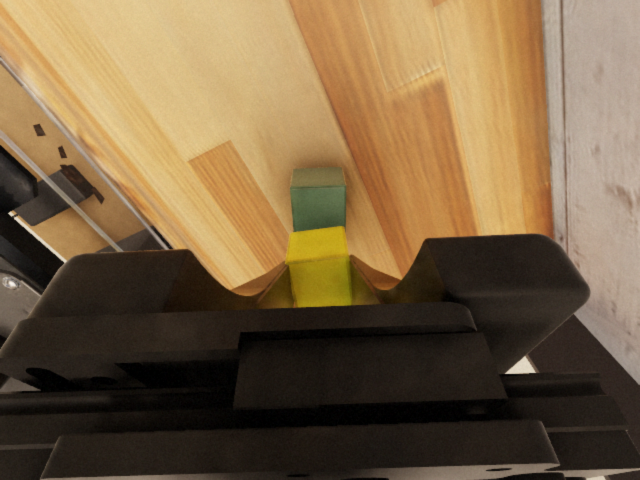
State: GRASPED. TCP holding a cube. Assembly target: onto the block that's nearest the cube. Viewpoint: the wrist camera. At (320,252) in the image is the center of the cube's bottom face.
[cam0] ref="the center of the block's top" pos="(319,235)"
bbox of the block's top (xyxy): [289, 185, 347, 277]
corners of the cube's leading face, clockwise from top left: (289,231), (344,224), (349,272), (299,278)
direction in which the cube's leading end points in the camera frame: [-0.01, -0.49, 0.87]
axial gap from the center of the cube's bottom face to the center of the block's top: 14.8 mm
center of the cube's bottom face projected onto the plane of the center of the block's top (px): (320,237)
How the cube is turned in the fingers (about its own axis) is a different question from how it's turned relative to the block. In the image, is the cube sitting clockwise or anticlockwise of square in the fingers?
anticlockwise
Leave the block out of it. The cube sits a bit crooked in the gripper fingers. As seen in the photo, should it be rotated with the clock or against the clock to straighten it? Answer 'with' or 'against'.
with
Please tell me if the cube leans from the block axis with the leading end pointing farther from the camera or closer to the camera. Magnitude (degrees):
4 degrees farther
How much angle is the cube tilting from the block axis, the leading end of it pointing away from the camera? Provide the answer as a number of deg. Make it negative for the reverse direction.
+4
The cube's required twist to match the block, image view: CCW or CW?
CW
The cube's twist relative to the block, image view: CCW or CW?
CCW
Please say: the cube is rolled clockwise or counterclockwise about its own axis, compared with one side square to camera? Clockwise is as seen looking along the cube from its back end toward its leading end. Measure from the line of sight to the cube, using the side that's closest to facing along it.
counterclockwise
